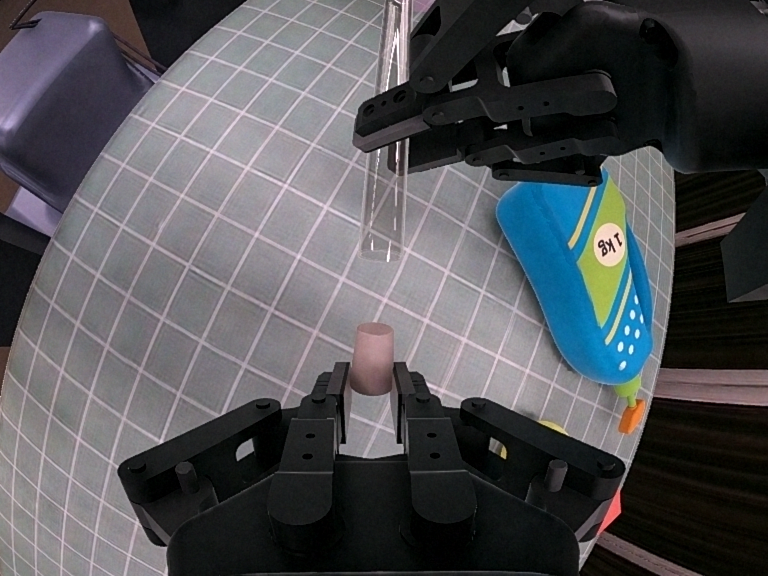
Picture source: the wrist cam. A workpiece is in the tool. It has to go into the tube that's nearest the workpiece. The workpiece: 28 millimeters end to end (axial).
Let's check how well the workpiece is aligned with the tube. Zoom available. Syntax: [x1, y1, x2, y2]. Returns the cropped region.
[300, 180, 550, 430]
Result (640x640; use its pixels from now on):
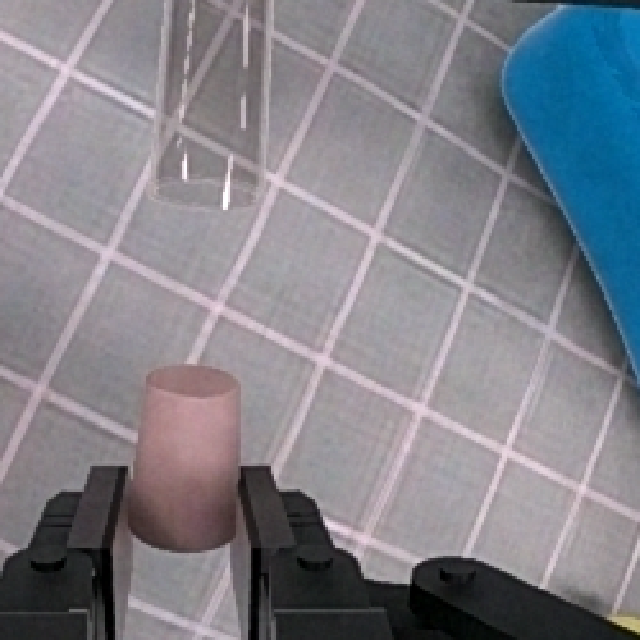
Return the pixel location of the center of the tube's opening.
(205, 198)
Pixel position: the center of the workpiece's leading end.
(193, 379)
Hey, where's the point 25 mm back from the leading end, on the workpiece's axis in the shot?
(183, 512)
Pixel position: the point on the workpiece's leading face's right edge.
(241, 382)
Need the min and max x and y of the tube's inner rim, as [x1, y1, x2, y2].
[154, 184, 257, 211]
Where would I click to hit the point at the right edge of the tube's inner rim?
(257, 202)
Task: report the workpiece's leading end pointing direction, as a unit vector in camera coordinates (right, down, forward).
[0.08, -0.97, -0.24]
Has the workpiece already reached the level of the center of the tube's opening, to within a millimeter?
No
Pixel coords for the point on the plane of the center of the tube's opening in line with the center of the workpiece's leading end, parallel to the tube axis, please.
(205, 204)
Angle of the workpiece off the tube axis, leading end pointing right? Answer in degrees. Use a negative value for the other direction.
1
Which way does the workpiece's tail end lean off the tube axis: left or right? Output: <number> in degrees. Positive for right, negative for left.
-1
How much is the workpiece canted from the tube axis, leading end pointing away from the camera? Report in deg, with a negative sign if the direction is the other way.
-23
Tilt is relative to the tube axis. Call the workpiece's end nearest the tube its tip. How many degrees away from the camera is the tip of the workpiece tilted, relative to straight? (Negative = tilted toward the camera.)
-23°
